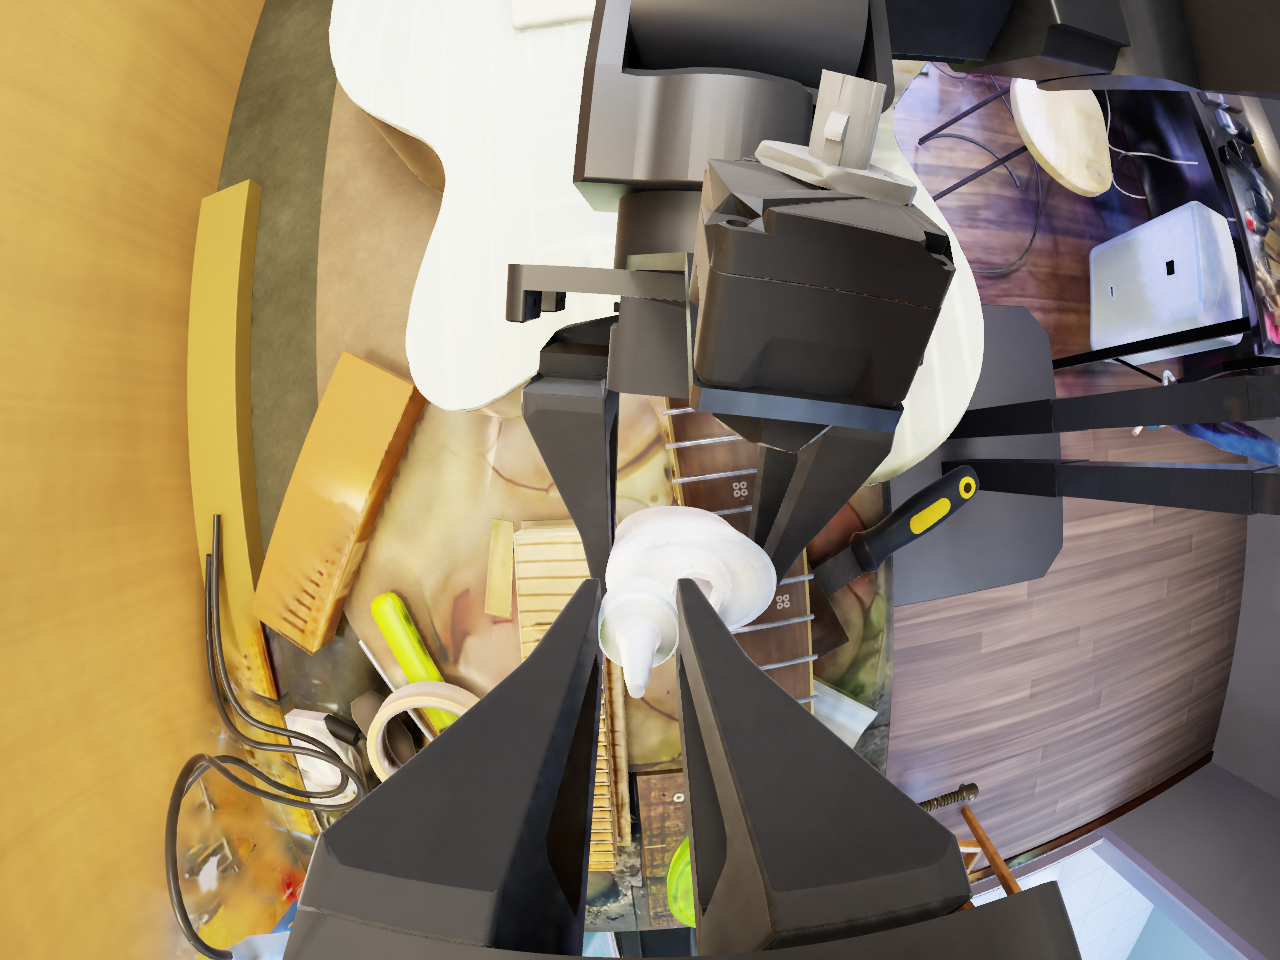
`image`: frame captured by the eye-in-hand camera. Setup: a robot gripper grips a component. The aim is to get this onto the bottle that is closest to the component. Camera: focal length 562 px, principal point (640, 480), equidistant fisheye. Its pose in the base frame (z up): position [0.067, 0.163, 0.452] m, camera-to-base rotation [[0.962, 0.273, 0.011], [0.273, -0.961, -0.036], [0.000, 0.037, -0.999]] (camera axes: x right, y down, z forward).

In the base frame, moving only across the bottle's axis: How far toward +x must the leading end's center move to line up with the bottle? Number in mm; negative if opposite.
12.6

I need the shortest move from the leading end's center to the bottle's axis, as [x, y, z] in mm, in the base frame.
[12.6, 4.2, 0.0]

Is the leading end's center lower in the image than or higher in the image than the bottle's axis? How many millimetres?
lower, 0.6 mm

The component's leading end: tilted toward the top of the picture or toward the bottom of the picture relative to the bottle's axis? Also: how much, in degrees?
up, 3°

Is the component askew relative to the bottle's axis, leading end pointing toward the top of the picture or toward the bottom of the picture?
up

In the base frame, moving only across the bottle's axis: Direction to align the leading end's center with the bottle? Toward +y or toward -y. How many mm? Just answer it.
+y, 4.2 mm

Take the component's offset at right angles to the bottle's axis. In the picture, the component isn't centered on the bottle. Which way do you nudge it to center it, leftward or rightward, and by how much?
Rightward, 13.3 mm
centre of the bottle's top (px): (697, 596)
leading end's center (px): (638, 614)
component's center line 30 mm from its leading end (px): (637, 676)
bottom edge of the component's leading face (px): (639, 651)
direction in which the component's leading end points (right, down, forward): [0.01, -0.09, 1.00]

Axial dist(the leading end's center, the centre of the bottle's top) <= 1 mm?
no
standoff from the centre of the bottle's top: 12.7 mm
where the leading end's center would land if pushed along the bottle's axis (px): (639, 599)
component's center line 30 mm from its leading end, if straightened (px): (638, 666)
